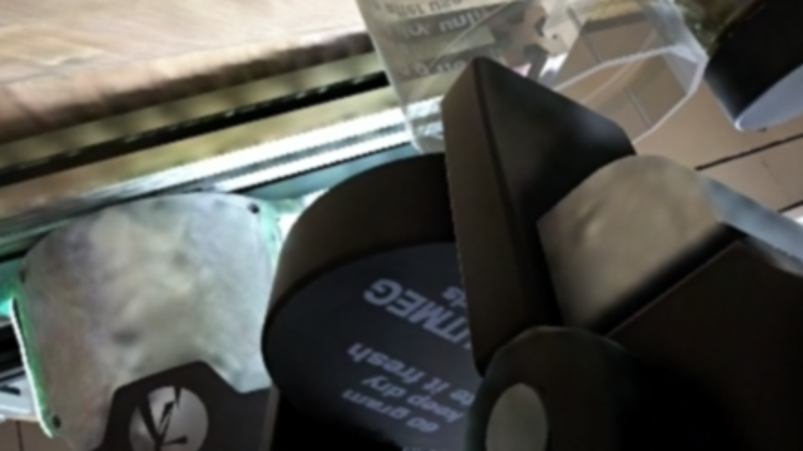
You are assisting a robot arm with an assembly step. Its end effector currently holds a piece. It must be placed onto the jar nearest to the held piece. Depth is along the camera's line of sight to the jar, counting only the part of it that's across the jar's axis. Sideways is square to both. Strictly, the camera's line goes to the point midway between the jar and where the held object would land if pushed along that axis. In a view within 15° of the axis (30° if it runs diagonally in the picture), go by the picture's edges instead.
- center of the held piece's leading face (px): [454, 287]
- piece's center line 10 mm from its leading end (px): [458, 347]
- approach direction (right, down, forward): [-0.35, -0.87, 0.34]
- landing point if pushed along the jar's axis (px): [413, 190]

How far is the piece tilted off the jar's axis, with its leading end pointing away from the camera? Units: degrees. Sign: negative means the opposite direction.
+32

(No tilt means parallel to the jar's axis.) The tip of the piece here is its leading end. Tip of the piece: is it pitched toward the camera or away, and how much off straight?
Away, 32°

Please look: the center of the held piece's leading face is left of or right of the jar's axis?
left

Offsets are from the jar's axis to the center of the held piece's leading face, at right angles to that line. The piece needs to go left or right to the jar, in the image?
Right

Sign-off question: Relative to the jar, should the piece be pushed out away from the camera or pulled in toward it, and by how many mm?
Out away from the camera, 10.5 mm

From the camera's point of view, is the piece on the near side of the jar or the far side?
The near side.

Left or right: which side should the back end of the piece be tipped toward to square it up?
Right
